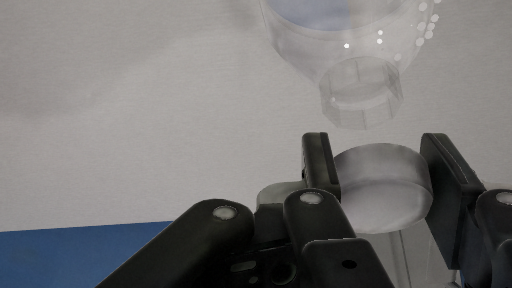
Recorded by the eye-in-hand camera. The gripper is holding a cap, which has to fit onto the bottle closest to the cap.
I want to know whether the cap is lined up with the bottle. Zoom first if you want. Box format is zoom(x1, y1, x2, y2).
zoom(230, 78, 440, 288)
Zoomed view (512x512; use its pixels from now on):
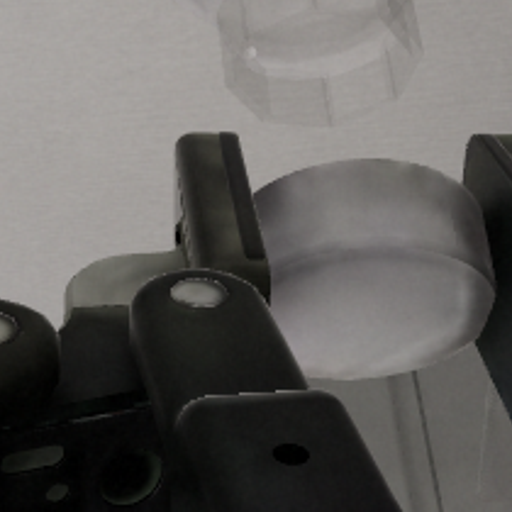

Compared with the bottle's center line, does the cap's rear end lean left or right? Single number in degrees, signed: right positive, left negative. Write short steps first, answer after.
Leading end at (350, 230)
10 mm back along its center line: (360, 304)
If it were straight, that would be at (362, 305)
The difference has a component of 2.0 px left
At about 9.12 px/mm, that's 2.0 / 9.12 = 0.2 mm
Its rear end leans asin(0.2 / 10) = 1° that way, so its leading end points right
Final answer: -1

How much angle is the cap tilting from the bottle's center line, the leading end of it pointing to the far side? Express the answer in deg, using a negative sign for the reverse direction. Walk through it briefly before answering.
If it were straight, the cap would be seen about 58° from end-on
It's seen about 57° from end-on
Its rear end leans 58 - 57 = 1° to the near side, so its leading end points to the far side
Final answer: 1

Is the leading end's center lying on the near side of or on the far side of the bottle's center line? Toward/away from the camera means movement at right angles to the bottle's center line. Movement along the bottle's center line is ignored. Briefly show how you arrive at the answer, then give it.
Leading end at (350, 230), bottle at (323, 70)
Gap along the axis ≈ 21.9 mm
Pushed straight on, it lands at (327, 83)
Its miss has a component of 13.0 px to the far side
Scale that way ≈ 5.0 px/mm
Offset = 13.0 / 5.0 = 2.6 mm
Final answer: Far side
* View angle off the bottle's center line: 51°
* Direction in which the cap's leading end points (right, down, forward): [0.01, -0.80, 0.60]
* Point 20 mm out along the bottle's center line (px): (344, 204)
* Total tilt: 2°
